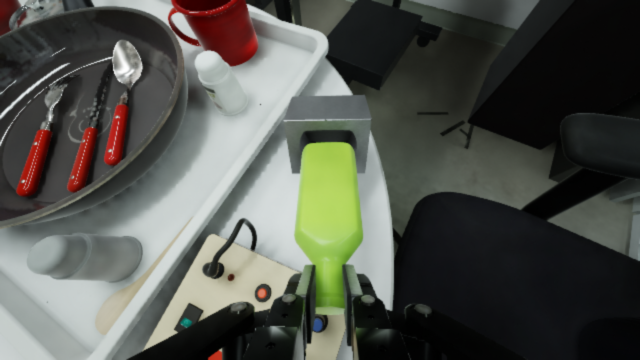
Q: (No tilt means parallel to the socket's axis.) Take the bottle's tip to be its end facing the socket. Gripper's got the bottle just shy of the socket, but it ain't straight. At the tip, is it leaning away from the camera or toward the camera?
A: Toward

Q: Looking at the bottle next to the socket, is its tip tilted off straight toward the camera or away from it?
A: Its tip is tilted off toward the camera.

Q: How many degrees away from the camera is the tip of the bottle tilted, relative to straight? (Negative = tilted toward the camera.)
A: -8.2°

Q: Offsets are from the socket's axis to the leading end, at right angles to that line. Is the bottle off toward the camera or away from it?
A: away
